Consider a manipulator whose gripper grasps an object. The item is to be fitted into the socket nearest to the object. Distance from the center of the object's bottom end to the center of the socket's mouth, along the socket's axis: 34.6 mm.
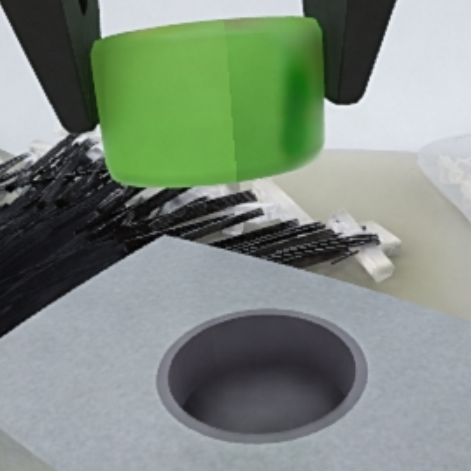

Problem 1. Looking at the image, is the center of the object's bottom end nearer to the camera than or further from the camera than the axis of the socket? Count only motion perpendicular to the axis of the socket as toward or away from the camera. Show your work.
Leading end at [215, 155], socket at [261, 365]
Gap along the axis ≈ 34.6 mm
Pushed straight in, it lands at [234, 352]
Its miss has a component of 16.0 px further from the camera
Scale that way ≈ 3.6 px/mm
Offset = 16.0 / 3.6 = 4.4 mm
=> Further

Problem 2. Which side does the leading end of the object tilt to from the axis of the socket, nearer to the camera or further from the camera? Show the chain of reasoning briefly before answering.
If it were straight, the object would be seen about 75° from end-on
It's seen about 77° from end-on
Its upper end leans 77 - 75 = 2° further from the camera, so its leading end points nearer to the camera
=> Nearer

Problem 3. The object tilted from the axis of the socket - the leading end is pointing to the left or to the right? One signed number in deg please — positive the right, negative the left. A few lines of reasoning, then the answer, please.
Leading end at [215, 155]
10 mm back along its center line: [209, 86]
If it were straight, that would be at [210, 86]
The difference has a component of 0.7 px to the left
At about 7.59 px/mm, that's 0.7 / 7.59 = 0.1 mm
Its upper end leans asin(0.1 / 10) = 1° that way, so its leading end points to the right
=> 1

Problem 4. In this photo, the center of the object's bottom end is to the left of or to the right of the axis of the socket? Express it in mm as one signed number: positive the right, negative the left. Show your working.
Leading end at [215, 155], socket at [261, 365]
Gap along the axis ≈ 34.6 mm
Pushed straight in, it lands at [234, 352]
Its miss has a component of 25.2 px to the left
Scale that way ≈ 5.91 px/mm
Offset = 25.2 / 5.91 = 4.3 mm
=> -4.3
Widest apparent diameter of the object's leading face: 218 px
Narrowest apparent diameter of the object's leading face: 51 px
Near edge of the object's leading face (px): [214, 186]
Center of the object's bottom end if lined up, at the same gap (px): [248, 161]
